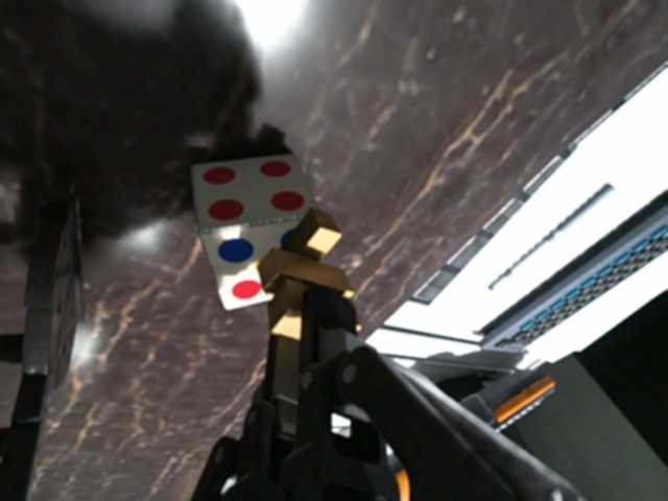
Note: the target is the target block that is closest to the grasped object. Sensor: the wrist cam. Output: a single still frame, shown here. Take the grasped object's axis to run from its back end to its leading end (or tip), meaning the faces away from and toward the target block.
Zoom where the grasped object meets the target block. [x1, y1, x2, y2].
[210, 220, 380, 390]
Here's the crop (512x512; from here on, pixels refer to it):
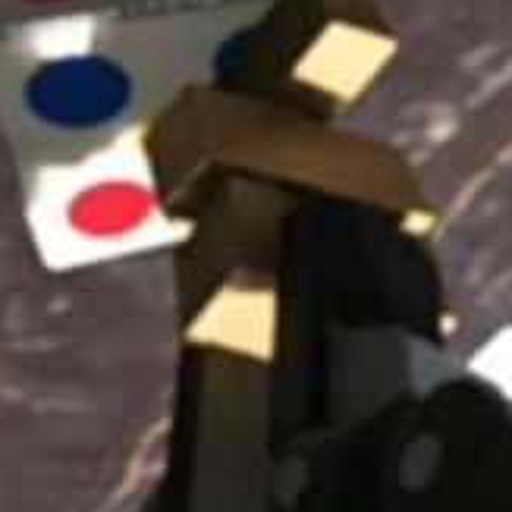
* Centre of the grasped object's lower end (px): (308, 245)
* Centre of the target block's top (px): (304, 218)
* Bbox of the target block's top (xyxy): [155, 154, 437, 271]
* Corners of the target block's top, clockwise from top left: (207, 154), (437, 218), (385, 271), (155, 218)
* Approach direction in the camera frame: [-0.31, -0.68, 0.66]
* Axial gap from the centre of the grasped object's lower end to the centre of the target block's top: 3 mm
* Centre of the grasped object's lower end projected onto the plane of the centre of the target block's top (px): (303, 230)
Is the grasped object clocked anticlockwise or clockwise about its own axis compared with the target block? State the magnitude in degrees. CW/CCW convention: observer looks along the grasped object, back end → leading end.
Anticlockwise, 3°
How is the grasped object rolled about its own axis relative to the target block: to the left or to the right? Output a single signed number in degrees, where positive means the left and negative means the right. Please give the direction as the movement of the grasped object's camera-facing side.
3
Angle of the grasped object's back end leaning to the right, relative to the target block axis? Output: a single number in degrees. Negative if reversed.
-7
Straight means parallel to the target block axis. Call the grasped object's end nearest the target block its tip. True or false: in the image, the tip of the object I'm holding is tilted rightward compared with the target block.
True
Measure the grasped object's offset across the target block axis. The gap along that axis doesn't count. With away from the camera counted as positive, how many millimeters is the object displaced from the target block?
2 mm
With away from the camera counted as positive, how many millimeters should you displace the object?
-2 mm
